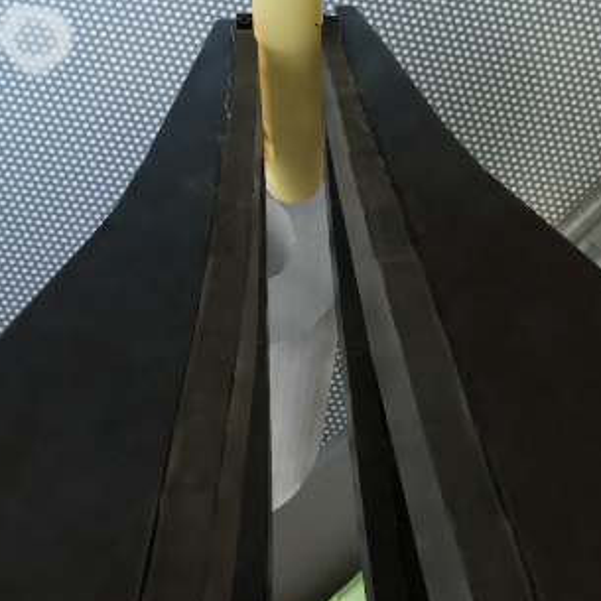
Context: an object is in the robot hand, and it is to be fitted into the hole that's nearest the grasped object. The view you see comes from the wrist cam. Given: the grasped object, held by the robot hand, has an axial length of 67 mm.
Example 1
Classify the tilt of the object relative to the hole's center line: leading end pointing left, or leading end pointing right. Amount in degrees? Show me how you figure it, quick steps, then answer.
Leading end at [293, 184]
30 mm back along its center line: [287, 15]
If it were straight, that would be at [312, 12]
The difference has a component of 24.1 px left
At about 8.65 px/mm, that's 24.1 / 8.65 = 2.8 mm
Its rear end leans asin(2.8 / 30) = 5° that way, so its leading end points right
So: right, 5 degrees
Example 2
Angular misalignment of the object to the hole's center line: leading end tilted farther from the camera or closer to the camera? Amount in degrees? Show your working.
If it were straight, the object would be seen about 36° from end-on
It's seen about 35° from end-on
Its rear end leans 36 - 35 = 1° closer to the camera, so its leading end points farther from the camera
So: farther, 1 degree
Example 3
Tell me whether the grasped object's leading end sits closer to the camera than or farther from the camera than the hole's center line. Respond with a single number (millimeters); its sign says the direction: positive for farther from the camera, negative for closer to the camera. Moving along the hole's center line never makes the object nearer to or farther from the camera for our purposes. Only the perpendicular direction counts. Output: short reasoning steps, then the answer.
Leading end at [293, 184], hole at [251, 236]
Gap along the axis ≈ 15.7 mm
Pushed straight in, it lands at [286, 257]
Its miss has a component of 17.9 px closer to the camera
Scale that way ≈ 6.95 px/mm
Offset = 17.9 / 6.95 = 2.6 mm
So: -2.6
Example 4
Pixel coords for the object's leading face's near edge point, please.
[292, 211]
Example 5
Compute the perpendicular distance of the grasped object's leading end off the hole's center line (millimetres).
5.9 mm
